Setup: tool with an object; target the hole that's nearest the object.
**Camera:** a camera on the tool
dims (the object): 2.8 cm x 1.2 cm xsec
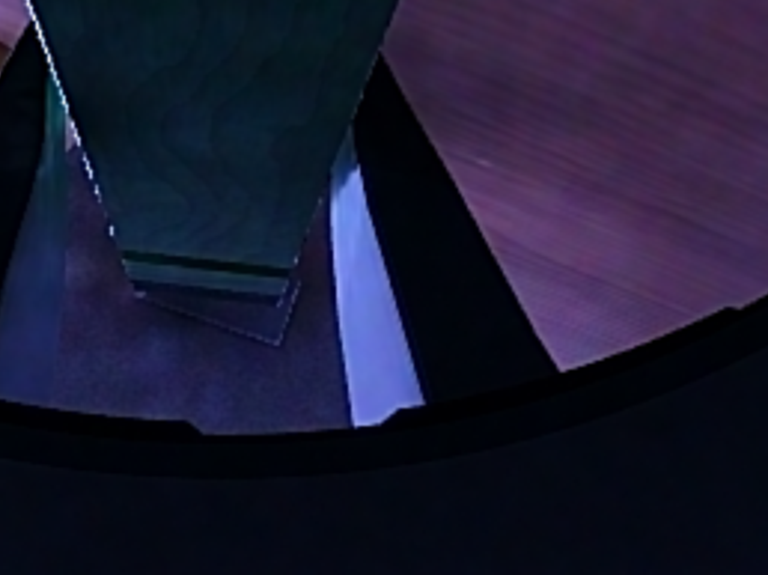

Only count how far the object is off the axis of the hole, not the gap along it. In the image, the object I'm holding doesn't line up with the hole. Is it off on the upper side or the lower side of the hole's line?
upper

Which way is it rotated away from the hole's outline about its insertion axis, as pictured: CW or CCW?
CCW

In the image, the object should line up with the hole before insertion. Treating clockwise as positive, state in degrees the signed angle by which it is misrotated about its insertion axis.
-13.0°

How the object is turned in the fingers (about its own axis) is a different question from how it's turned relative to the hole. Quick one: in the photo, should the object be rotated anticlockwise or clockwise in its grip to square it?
It should be rotated anticlockwise in its grip.

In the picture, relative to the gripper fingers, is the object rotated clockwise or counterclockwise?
It's rotated clockwise.

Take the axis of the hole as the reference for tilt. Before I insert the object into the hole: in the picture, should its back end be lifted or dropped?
Lifted

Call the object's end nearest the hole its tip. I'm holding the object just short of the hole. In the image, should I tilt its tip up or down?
Down

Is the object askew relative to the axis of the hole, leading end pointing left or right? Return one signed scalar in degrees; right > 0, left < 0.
0.4

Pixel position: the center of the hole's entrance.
[217, 288]

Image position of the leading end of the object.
[209, 267]

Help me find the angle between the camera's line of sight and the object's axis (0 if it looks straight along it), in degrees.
10.4

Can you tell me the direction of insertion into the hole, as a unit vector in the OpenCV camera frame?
[0.03, 0.24, 0.97]

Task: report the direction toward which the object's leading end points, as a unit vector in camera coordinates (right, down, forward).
[0.03, 0.19, 0.98]

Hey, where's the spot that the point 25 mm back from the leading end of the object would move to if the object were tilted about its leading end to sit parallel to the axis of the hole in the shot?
[210, 234]

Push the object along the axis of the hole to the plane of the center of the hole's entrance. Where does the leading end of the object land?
[209, 269]

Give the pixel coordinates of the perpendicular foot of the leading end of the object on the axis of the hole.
[217, 287]
